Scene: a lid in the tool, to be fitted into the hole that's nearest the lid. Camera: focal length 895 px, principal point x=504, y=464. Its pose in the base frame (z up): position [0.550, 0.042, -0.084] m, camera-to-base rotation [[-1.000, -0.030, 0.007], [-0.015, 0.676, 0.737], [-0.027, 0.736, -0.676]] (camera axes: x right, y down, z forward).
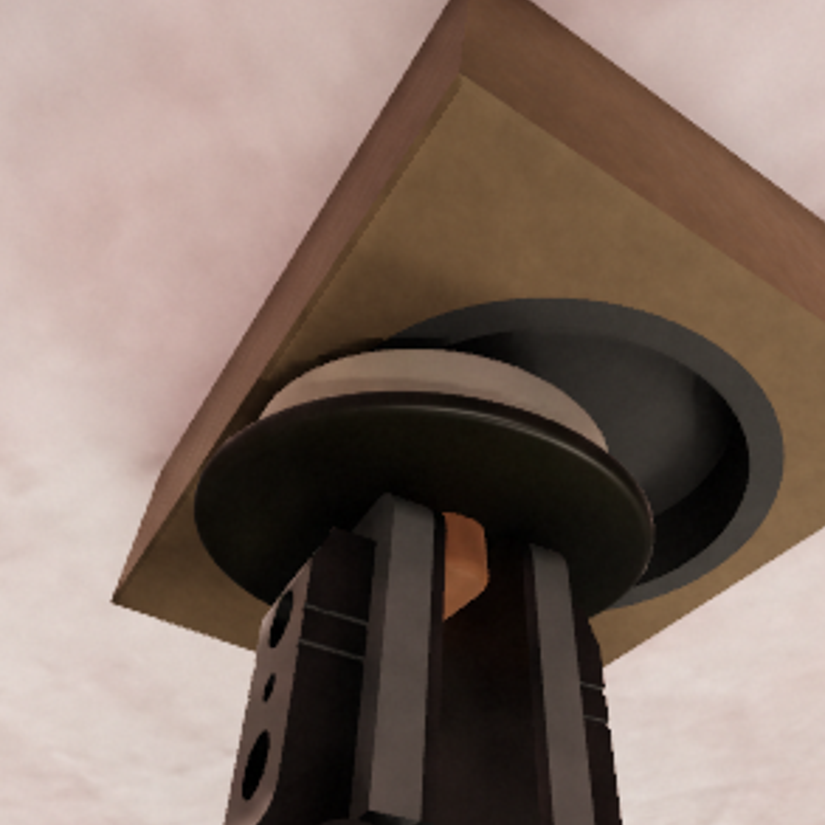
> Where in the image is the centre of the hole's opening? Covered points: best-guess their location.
x=543, y=487
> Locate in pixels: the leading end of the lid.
x=433, y=468
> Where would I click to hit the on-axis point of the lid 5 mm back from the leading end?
x=430, y=497
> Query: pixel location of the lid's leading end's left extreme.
x=257, y=460
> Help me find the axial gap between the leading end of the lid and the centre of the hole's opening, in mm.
4.0 mm
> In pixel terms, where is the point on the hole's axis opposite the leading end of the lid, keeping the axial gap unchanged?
x=543, y=507
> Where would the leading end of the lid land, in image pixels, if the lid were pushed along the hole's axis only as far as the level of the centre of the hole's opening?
x=435, y=447
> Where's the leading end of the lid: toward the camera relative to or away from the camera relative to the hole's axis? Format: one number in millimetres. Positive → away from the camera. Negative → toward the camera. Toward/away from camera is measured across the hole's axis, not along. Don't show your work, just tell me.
-7.4
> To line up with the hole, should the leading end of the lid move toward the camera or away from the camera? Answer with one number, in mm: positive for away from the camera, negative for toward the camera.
+7.4
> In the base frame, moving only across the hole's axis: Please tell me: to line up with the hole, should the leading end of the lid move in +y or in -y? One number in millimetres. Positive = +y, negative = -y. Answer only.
+7.9
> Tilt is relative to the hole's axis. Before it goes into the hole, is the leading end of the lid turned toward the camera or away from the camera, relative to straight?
toward
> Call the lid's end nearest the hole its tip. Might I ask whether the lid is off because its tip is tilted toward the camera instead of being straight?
Yes
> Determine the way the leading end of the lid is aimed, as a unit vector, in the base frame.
[0.00, -0.11, -0.99]
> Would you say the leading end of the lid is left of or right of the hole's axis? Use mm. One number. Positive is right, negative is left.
-16.0
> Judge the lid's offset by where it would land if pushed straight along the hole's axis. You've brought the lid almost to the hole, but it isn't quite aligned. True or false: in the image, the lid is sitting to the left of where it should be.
True
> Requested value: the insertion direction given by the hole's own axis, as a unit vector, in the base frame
[0.00, 0.00, -1.00]
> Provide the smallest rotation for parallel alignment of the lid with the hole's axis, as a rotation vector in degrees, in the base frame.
[6, 0, 0]
